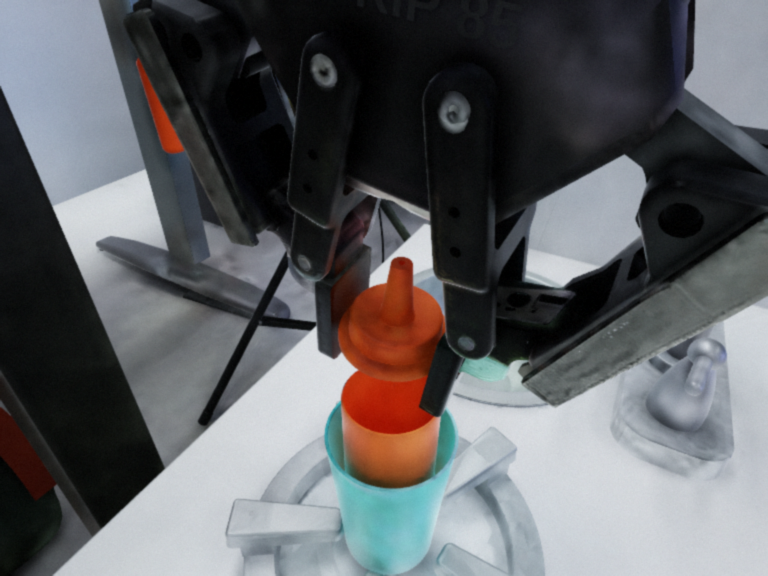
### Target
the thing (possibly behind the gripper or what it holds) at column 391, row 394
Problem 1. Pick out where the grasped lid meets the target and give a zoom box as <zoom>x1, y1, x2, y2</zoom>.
<zoom>250, 180, 550, 480</zoom>
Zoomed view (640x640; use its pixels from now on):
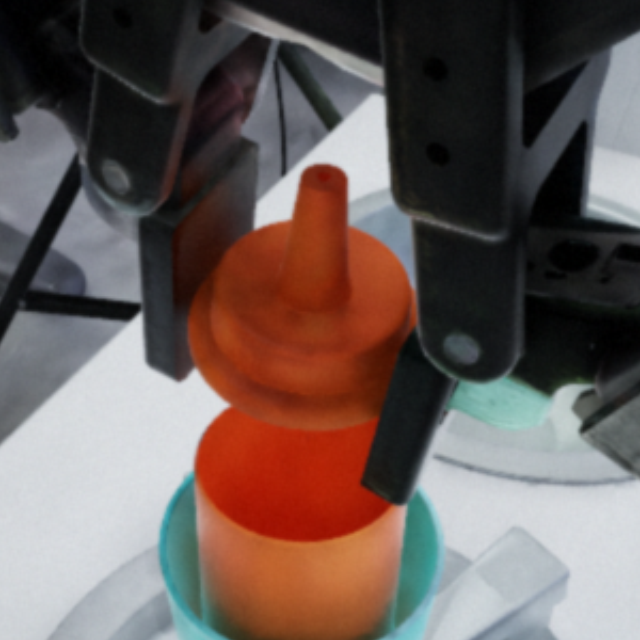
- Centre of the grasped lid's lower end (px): (308, 333)
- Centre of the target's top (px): (302, 457)
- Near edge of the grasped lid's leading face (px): (304, 431)
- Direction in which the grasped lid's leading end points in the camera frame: [-0.05, 0.74, 0.67]
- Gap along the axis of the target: 26.0 mm
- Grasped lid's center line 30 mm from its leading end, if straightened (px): (315, 158)
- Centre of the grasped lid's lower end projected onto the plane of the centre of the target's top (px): (303, 456)
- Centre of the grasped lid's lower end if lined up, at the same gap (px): (306, 335)
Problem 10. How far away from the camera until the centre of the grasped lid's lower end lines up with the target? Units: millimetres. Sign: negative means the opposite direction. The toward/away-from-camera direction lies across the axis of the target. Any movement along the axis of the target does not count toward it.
-0.3
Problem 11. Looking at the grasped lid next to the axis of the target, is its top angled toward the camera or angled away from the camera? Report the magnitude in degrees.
Toward, 7 degrees
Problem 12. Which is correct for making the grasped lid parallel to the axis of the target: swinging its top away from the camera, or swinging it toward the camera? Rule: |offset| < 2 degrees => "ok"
Away
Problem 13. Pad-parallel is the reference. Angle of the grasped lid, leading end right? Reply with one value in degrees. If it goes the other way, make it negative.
4
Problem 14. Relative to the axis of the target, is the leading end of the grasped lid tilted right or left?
Left
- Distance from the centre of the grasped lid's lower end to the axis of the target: 0.4 mm
